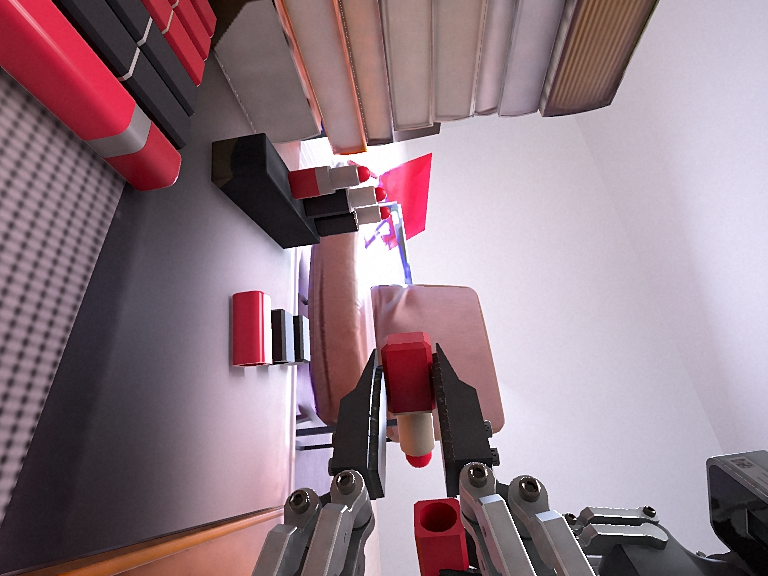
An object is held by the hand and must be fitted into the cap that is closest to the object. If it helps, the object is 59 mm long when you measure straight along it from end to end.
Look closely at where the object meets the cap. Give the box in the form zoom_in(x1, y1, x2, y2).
zoom_in(310, 340, 500, 530)
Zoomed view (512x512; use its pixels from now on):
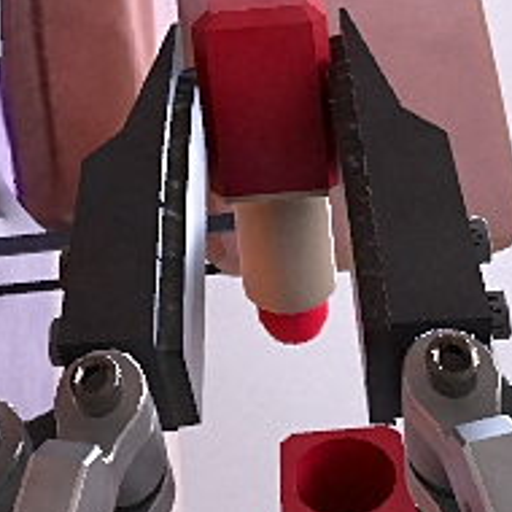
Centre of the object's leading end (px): (296, 335)
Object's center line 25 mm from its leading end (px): (280, 195)
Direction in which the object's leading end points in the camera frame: [0.12, 0.98, 0.14]
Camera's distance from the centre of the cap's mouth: 19.0 cm
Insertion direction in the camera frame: [0.15, 0.98, 0.16]
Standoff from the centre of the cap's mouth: 18.8 mm
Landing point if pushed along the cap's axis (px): (310, 436)
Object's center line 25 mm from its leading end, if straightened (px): (275, 197)
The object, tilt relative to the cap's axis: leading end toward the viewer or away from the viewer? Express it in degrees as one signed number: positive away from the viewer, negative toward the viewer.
-1
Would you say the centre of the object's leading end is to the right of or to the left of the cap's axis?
Left
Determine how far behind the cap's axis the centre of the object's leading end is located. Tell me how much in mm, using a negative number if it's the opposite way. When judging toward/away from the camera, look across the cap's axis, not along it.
9.5
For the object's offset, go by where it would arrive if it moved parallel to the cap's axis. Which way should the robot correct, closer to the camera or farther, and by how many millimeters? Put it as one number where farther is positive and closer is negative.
-9.5 mm
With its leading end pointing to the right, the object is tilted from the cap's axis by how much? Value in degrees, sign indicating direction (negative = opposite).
-2
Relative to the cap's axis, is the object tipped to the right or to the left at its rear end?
Right
